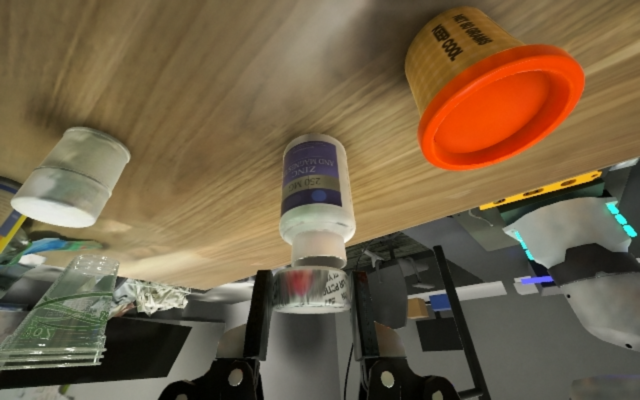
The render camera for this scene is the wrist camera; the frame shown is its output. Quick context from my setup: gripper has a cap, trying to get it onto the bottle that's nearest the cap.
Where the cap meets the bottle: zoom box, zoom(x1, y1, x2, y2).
zoom(240, 220, 370, 350)
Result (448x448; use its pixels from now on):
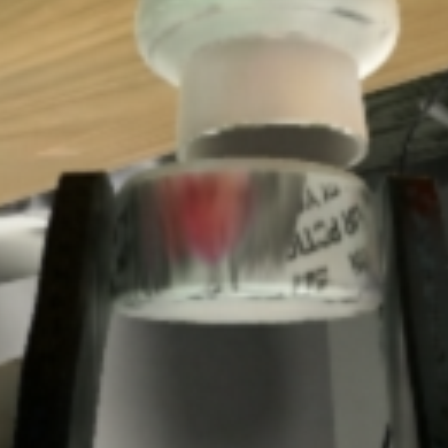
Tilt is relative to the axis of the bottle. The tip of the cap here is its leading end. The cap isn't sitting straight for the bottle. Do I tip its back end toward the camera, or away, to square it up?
Toward
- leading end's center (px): [243, 185]
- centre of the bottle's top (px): [272, 155]
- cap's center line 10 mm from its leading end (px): [243, 254]
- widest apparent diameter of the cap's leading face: 250 px
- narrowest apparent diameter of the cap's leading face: 54 px
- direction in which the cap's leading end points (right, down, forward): [-0.02, -0.87, 0.49]
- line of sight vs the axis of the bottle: 72°
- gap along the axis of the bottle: 5.1 mm
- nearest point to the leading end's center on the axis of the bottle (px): [273, 187]
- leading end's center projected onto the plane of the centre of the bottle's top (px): [242, 153]
